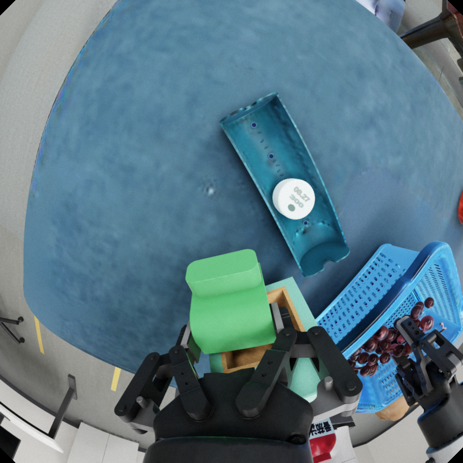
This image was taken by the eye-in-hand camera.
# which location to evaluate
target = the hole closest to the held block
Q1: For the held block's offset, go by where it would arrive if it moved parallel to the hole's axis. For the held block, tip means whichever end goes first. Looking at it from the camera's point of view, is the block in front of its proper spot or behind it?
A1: behind
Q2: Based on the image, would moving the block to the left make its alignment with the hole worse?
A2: Yes
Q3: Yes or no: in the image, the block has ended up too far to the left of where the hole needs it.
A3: Yes
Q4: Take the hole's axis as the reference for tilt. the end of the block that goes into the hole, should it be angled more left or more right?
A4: right
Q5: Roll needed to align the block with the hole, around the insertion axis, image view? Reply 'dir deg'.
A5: ccw 6
